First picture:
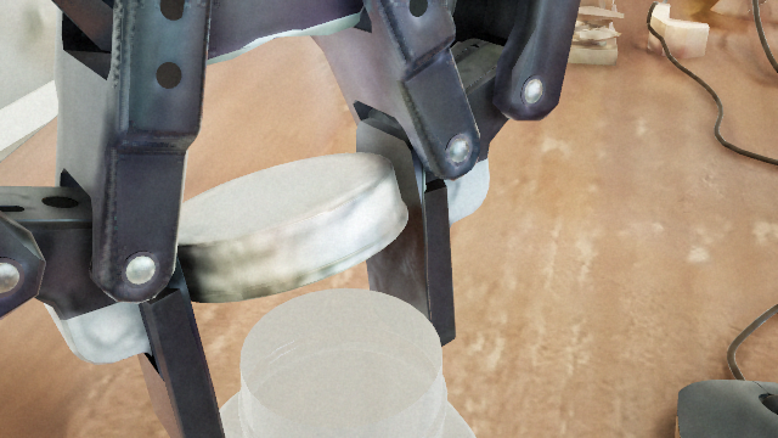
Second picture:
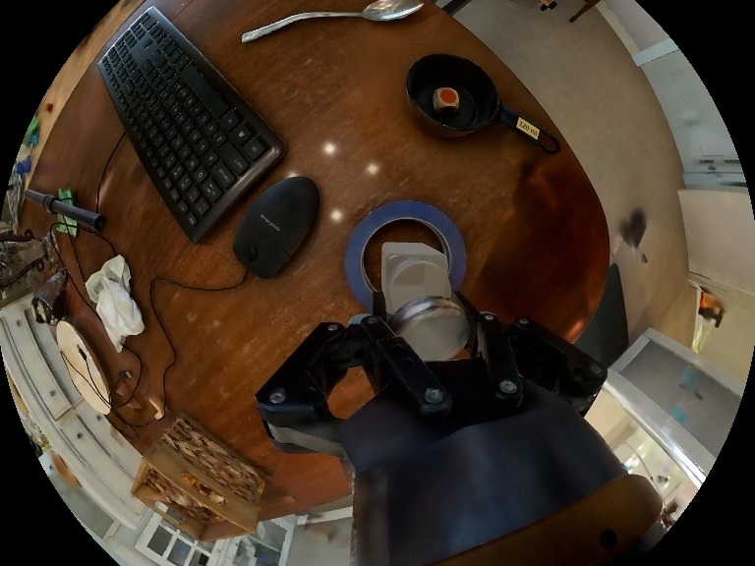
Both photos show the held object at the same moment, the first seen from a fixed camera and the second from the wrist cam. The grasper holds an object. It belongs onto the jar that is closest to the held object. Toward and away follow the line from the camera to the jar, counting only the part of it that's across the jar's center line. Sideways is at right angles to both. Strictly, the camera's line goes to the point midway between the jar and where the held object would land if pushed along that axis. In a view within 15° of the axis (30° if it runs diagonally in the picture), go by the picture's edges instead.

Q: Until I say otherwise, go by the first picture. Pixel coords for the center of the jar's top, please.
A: (341, 350)

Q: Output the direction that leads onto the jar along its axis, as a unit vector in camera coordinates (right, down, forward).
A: [0.00, 0.84, 0.55]

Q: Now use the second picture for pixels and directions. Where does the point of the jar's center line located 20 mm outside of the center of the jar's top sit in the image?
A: (428, 305)

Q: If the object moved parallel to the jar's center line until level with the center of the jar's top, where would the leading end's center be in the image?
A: (422, 318)

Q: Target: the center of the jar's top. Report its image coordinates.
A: (421, 294)

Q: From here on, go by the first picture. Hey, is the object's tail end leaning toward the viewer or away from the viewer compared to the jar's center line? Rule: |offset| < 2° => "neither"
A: away

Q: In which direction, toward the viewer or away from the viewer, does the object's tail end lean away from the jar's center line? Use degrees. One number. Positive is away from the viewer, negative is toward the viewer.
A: 16

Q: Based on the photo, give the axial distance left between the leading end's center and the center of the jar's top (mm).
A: 14 mm

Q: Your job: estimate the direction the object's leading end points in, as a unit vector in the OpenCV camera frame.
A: [0.24, 0.92, 0.30]

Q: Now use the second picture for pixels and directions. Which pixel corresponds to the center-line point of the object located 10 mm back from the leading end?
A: (430, 341)

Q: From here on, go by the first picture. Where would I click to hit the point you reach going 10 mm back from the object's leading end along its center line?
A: (273, 196)

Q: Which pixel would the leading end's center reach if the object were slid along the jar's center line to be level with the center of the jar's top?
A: (294, 308)

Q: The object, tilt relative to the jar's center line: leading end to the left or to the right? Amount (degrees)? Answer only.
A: right, 13°

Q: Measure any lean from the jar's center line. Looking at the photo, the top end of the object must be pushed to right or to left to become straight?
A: right

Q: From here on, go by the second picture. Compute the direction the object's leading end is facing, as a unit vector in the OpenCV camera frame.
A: [-0.07, -0.56, 0.83]

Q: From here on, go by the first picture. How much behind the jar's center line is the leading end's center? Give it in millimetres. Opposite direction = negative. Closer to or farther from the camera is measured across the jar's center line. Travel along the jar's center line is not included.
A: 13

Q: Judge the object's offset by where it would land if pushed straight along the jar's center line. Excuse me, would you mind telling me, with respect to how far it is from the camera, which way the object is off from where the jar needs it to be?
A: Too far from the camera

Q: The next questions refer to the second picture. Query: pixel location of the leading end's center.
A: (426, 328)

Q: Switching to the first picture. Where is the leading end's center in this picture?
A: (289, 247)

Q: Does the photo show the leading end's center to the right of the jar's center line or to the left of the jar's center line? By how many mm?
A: left, 8 mm

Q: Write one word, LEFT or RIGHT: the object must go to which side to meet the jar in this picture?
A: RIGHT
